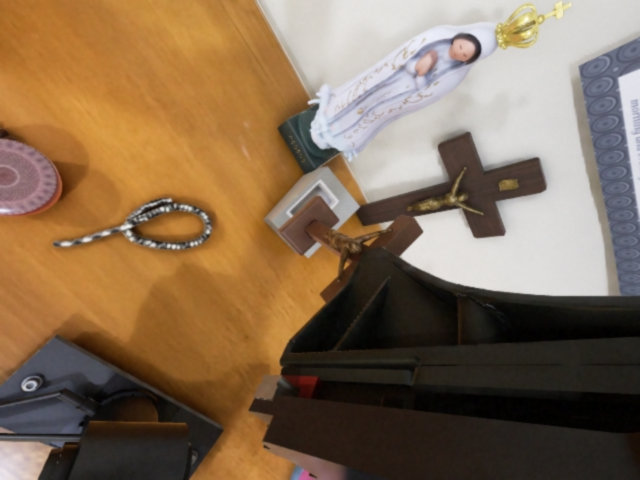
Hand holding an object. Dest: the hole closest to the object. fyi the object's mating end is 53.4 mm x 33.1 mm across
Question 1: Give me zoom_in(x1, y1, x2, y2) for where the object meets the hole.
zoom_in(180, 110, 390, 320)
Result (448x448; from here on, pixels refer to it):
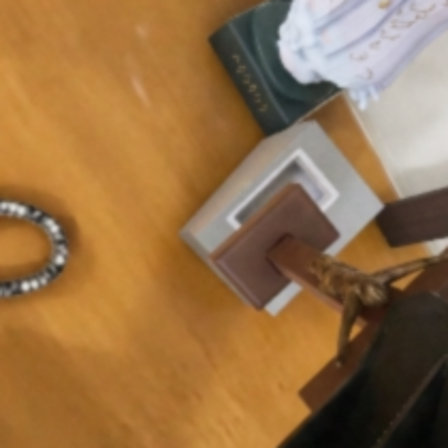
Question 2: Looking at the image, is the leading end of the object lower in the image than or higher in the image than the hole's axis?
Lower
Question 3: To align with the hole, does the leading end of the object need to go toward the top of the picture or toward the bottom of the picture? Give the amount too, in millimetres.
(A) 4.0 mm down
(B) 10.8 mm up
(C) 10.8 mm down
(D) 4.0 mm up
B
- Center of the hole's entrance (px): (284, 206)
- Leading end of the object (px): (271, 244)
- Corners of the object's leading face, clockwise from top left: (206, 256), (290, 180), (332, 232), (252, 306)
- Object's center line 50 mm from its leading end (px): (304, 260)
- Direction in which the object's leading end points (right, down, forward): [-0.31, -0.18, 0.93]
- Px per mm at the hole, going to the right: 1.5
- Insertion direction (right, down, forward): [-0.30, -0.19, 0.93]
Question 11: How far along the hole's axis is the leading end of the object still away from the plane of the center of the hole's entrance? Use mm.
Unclear from this far: roughly 55 to 92 mm. A closer look would help.
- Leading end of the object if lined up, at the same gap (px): (331, 219)
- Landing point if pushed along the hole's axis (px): (236, 225)
